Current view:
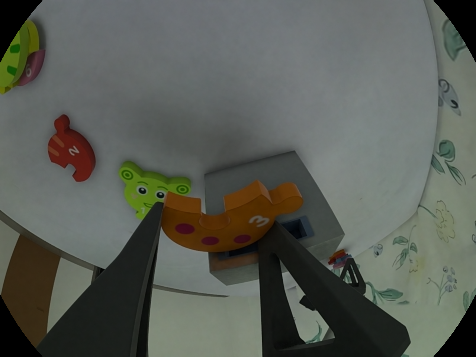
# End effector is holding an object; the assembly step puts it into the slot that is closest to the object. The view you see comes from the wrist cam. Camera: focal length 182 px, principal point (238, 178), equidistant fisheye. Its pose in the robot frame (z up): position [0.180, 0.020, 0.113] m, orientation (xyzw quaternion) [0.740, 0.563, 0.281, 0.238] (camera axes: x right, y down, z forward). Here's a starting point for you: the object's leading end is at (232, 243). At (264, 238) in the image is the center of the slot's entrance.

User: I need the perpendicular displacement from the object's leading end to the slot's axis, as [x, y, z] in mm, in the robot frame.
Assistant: [0.0, 17.3, 0.5]
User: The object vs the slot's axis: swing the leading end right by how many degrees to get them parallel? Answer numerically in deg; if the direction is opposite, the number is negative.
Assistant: -1.4
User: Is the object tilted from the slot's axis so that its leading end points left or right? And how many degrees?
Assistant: 1.4 degrees right
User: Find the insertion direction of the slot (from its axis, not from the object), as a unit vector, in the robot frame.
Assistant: [1.00, 0.00, 0.00]
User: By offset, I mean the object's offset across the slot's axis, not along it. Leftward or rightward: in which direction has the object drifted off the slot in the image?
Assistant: Leftward
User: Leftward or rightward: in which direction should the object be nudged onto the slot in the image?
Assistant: Rightward
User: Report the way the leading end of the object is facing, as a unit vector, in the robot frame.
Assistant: [1.00, 0.03, 0.02]
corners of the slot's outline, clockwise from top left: (223, 239), (300, 218), (307, 235), (225, 257)
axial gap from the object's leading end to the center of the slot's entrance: 2 mm
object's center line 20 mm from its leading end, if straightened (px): (222, 225)
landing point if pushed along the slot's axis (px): (233, 245)
